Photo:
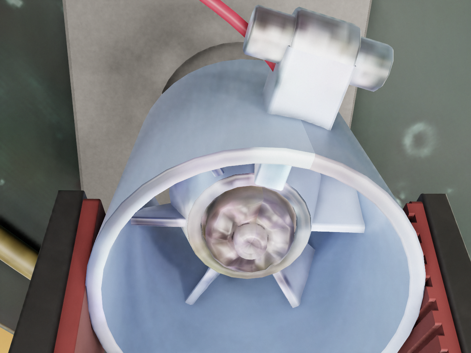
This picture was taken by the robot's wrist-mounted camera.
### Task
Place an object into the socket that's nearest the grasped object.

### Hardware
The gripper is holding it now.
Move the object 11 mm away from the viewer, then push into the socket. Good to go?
Yes. It's already straight, so go ahead.
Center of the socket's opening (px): [239, 124]
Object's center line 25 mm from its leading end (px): [247, 212]
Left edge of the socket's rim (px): [157, 132]
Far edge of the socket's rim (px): [245, 195]
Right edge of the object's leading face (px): [349, 154]
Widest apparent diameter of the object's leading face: 212 px
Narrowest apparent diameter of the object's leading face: 192 px
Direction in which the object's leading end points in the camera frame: [-0.03, -0.45, 0.89]
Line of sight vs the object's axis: 25°
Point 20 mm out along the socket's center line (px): [241, 147]
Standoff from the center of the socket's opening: 55 mm
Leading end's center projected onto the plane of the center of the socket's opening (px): [236, 96]
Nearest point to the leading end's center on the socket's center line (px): [246, 199]
